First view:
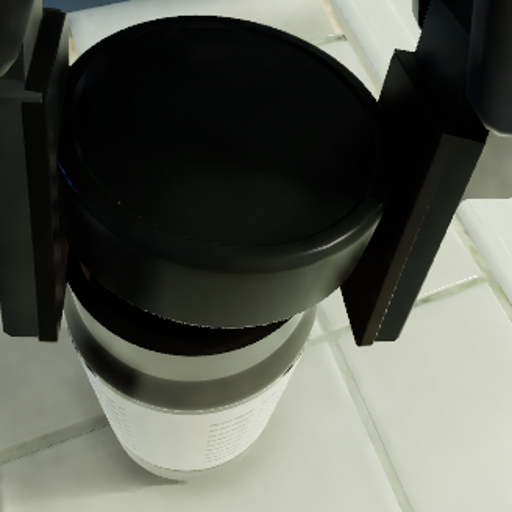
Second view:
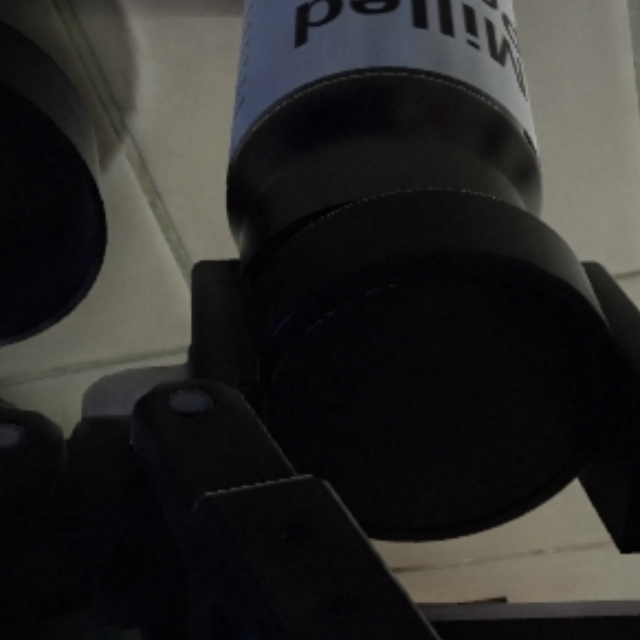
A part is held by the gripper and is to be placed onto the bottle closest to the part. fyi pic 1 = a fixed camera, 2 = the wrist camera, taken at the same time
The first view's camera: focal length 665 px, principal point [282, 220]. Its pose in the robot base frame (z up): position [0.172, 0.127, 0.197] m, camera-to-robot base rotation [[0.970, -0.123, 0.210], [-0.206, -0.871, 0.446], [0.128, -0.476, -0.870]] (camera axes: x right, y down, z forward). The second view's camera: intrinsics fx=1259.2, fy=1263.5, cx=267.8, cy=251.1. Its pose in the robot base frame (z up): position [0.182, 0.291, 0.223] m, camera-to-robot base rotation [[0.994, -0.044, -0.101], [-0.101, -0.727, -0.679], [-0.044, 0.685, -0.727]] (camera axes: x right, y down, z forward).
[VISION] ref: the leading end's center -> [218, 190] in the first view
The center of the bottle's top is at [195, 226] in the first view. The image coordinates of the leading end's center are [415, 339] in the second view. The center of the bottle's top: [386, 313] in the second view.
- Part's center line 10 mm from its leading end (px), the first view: [228, 141]
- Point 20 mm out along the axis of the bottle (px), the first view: [198, 150]
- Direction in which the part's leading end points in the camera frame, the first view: [-0.20, 0.60, 0.77]
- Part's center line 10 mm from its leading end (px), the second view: [427, 392]
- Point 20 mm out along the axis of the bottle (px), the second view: [390, 435]
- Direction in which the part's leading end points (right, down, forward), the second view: [-0.05, -0.57, 0.82]
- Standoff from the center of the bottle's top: 6.5 mm
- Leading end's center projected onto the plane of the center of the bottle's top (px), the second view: [412, 301]
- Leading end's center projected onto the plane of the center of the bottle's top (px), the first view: [216, 212]
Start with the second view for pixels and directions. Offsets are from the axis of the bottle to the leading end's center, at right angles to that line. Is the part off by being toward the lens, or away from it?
Toward the lens, 2.0 mm.
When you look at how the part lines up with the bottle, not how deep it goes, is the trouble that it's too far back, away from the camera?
No
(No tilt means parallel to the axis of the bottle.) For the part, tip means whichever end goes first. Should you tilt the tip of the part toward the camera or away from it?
toward
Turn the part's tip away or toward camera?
toward
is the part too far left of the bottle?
no
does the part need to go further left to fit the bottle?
yes
